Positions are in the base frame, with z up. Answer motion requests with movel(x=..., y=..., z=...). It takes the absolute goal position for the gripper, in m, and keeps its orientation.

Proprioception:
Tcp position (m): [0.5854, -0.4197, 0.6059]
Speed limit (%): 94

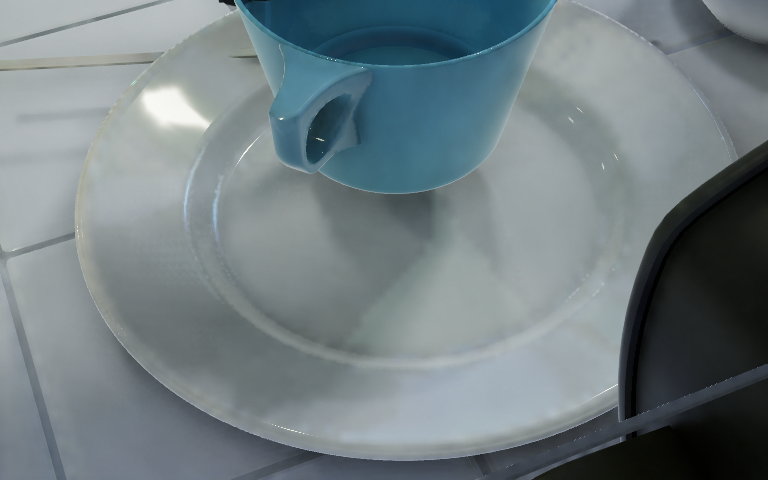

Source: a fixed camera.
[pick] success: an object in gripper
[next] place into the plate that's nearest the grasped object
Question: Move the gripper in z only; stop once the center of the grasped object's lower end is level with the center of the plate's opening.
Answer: movel(x=0.5854, y=-0.4197, z=0.6014)
